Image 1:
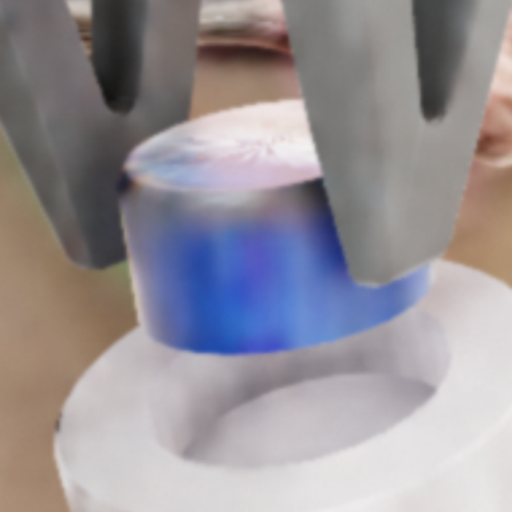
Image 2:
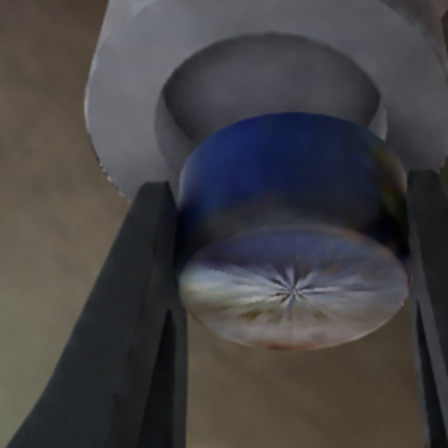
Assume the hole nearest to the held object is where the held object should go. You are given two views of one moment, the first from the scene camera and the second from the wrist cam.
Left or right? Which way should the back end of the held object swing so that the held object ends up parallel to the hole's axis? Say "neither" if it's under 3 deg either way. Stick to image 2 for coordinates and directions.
neither
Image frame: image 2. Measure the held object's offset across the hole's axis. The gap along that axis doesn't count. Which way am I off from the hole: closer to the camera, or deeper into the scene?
Deeper into the scene.
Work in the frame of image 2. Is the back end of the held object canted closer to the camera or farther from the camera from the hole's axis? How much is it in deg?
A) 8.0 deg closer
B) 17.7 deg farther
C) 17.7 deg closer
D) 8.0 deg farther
D
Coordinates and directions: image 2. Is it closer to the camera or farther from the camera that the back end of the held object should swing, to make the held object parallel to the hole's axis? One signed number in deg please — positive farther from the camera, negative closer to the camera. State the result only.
-8.0
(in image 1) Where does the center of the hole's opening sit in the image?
(298, 377)
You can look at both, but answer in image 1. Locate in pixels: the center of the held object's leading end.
(287, 293)
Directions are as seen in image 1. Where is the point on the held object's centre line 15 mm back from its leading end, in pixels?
(266, 153)
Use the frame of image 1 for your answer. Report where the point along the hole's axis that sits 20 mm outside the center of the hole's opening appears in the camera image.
(256, 201)
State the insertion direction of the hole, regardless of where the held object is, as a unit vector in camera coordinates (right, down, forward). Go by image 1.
[0.16, 0.91, 0.38]
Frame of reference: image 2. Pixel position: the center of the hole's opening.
(270, 130)
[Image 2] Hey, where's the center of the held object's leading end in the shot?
(293, 190)
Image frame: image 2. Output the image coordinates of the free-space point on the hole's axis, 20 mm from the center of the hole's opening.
(266, 235)
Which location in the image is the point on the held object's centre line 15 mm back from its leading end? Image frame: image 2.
(293, 284)
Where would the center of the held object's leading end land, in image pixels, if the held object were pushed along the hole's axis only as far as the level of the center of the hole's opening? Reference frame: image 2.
(293, 159)
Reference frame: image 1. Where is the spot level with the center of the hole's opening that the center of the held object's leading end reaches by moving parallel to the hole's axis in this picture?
(300, 346)
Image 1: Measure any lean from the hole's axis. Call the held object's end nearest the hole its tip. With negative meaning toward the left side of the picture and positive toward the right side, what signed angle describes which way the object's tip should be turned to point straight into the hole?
+4.3°
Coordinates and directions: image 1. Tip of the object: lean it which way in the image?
Right
